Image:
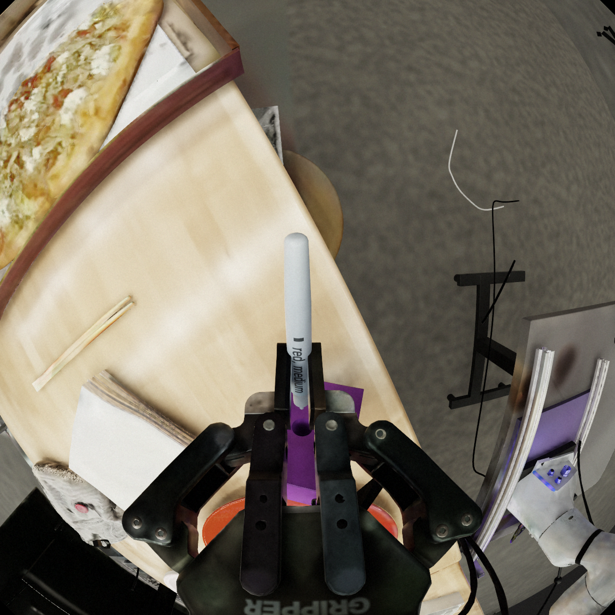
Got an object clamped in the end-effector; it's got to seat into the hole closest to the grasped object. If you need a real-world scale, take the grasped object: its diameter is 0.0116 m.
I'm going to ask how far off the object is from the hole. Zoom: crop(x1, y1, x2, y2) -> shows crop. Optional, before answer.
crop(250, 360, 350, 460)
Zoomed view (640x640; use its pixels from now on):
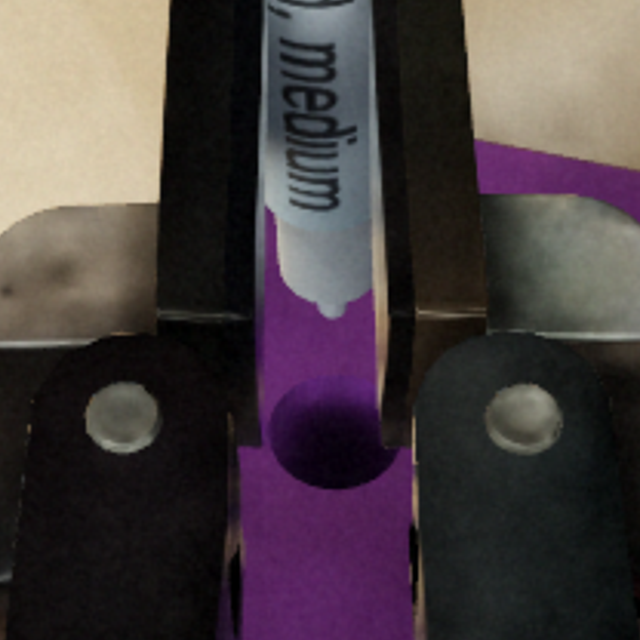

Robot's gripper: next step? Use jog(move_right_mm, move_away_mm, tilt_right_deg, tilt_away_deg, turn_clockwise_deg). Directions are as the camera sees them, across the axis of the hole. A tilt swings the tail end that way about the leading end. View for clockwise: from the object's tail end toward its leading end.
jog(0.1, -0.1, 1, 1, 0)

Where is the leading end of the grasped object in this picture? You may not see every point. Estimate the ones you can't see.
[332, 311]

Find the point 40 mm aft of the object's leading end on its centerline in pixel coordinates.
[323, 45]

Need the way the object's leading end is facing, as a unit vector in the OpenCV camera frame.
[0.00, 0.77, 0.63]

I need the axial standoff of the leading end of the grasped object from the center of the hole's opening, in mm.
23.7 mm

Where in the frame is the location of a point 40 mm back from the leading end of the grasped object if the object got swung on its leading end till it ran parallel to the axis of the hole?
[329, 37]

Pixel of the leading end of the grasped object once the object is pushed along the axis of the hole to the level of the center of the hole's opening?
[334, 430]
